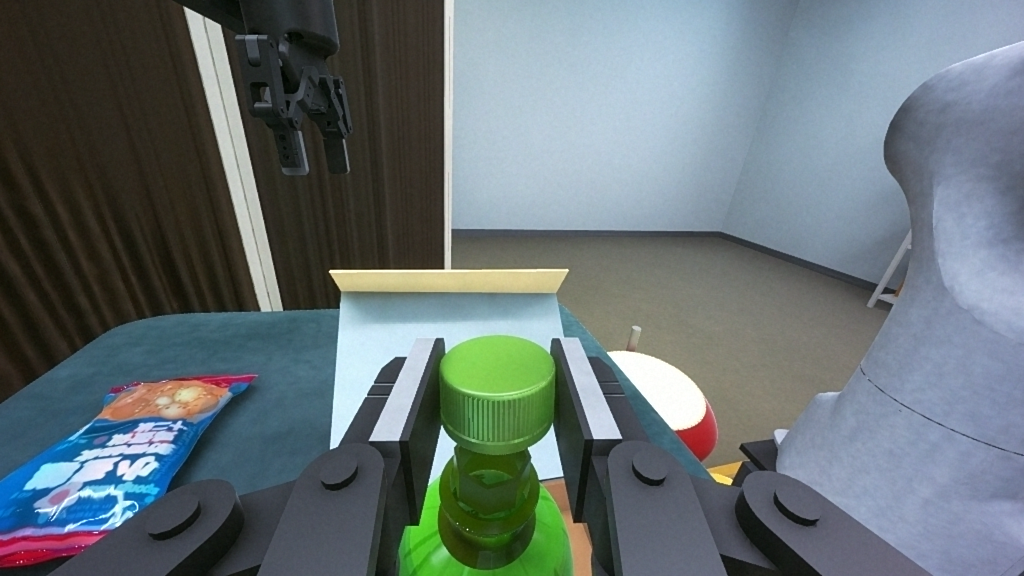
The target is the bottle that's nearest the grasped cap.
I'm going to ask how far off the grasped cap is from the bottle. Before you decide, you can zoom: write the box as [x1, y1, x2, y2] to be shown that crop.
[360, 326, 610, 576]
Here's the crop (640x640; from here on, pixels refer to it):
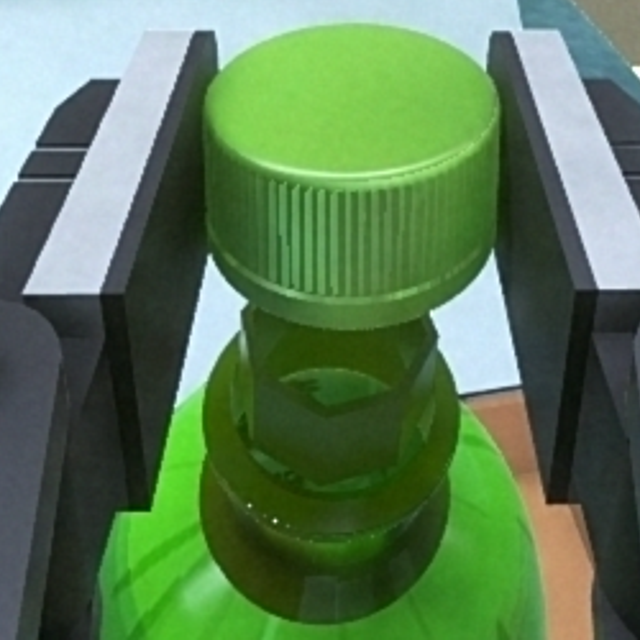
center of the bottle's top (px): (339, 323)
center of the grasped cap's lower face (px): (352, 216)
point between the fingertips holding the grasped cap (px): (352, 138)
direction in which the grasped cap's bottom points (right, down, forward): [-0.01, 0.94, 0.34]
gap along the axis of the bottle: 2.42 cm
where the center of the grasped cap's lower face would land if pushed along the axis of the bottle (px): (339, 373)
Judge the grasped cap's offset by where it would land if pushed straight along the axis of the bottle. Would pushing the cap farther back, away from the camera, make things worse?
No
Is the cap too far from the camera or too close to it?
Too close to the camera, by 6.8 mm.
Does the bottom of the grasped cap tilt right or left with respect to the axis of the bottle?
right
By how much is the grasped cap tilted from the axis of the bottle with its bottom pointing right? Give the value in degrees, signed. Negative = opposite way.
4
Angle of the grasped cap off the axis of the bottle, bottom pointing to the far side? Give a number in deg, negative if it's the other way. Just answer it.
-5
